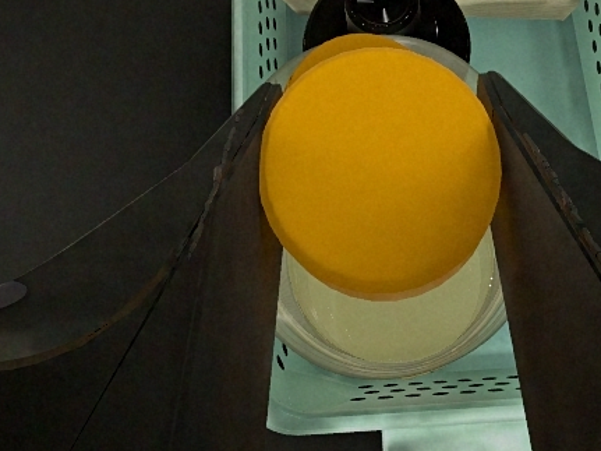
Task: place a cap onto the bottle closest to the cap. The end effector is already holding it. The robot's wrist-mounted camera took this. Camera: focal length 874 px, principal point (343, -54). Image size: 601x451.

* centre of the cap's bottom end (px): (381, 182)
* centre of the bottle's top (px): (360, 104)
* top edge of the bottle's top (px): (359, 31)
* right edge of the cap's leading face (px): (493, 181)
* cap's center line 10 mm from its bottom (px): (379, 168)
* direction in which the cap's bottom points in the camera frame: [0.07, 0.44, 0.90]
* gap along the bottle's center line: 17.8 mm
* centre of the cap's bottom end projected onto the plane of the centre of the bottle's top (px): (385, 204)
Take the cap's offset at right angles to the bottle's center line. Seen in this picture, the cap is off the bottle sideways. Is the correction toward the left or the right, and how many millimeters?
Toward the left, 4.1 mm
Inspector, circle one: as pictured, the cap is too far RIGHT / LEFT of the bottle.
Right
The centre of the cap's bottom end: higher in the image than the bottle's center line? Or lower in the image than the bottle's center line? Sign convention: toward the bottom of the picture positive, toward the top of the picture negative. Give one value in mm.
+17.1
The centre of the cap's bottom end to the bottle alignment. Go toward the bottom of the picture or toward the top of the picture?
up
